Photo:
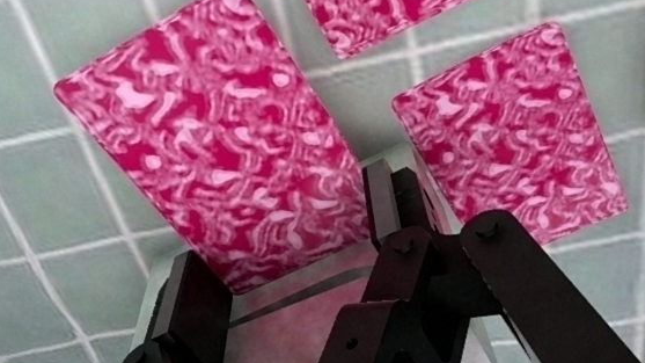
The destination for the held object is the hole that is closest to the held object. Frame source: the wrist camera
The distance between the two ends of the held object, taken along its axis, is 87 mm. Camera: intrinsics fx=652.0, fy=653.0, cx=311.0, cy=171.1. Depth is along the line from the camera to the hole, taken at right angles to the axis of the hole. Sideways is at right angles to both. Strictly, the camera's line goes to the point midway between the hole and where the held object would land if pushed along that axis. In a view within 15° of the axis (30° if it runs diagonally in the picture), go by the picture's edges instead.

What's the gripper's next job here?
Swing the held object's rear end 2.4° farther from the camera, pivoting on its leading end. Move the held object 14.8 mm left and 5.2 mm closer to the camera. Then slide it straight in.

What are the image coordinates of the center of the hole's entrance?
x=282, y=302

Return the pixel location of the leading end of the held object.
x=315, y=263

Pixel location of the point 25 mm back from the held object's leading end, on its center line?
x=273, y=208

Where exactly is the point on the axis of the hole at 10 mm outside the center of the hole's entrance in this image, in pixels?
x=265, y=280

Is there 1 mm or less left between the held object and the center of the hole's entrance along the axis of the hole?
yes

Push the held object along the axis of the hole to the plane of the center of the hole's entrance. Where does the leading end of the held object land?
x=315, y=263

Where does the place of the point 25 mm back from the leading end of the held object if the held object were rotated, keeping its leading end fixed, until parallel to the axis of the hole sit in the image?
x=273, y=205

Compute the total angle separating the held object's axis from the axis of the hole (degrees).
2.9

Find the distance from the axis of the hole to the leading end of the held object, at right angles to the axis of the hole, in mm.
15.7
